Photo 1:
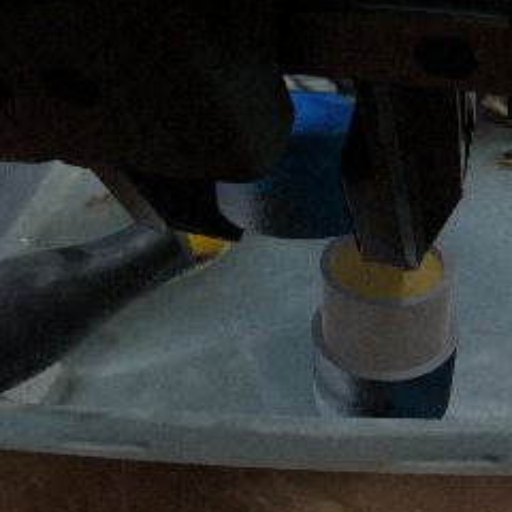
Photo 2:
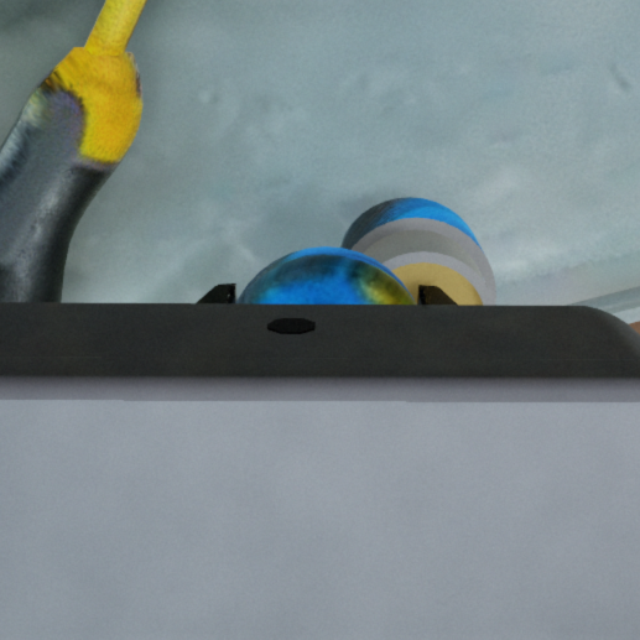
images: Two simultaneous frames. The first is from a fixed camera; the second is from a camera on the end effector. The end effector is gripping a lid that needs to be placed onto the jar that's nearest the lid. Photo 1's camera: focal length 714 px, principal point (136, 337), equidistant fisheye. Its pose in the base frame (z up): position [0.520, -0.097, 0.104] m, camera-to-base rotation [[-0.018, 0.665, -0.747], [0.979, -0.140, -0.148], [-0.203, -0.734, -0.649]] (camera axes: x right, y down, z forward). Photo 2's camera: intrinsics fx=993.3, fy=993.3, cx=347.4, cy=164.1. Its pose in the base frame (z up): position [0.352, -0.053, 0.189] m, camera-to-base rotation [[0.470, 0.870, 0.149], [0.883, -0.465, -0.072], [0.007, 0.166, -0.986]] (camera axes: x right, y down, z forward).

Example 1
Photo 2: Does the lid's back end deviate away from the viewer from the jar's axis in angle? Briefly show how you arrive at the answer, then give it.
If it were straight, the lid would be seen about 20° from end-on
It's seen about 11° from end-on
Its back end leans 20 - 11 = 9° toward the viewer, so its leading end points away from the viewer
Answer: No
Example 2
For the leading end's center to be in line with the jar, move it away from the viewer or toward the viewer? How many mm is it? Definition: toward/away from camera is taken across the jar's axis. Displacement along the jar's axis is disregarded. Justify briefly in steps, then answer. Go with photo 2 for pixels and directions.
Photo 2: leading end at (325, 344), jar at (422, 324)
Photo 1: leading end at (302, 203), jar at (387, 262)
Let g be the gap along the axis, d the offset away from photo 2's camera, and s the offset to the right in photo 2
s ≈ -17.0 mm
In photo 2 it looks -0.5 mm out along the axis: 0.33 g + 0.93 d + 0.13 s = -0.5
In photo 1 it looks 11.1 mm out along the axis: 0.8 g - 0.6 d - 0.07 s = 11.1
Solving: g = 10.9 mm, d = -2.0 mm
Answer: Away, 2.0 mm
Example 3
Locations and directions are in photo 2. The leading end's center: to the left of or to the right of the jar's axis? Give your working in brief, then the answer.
Leading end at (325, 344), jar at (422, 324)
Gap along the axis ≈ 10.9 mm
Pushed straight on, it lands at (326, 324)
Its miss has a component of 95.1 px to the left
Scale that way ≈ 5.58 px/mm
Offset = 95.1 / 5.58 = 17.0 mm
Answer: Left
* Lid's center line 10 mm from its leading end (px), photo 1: (301, 155)
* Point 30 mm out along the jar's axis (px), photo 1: (386, 123)
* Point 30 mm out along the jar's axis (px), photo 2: (438, 389)
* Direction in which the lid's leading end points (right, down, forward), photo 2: [-0.02, -0.01, 1.00]
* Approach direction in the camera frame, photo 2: [-0.01, -0.17, 0.99]
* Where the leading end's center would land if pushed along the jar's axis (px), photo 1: (305, 248)
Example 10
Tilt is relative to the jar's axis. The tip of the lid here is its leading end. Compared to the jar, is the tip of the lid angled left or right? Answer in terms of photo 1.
Left.
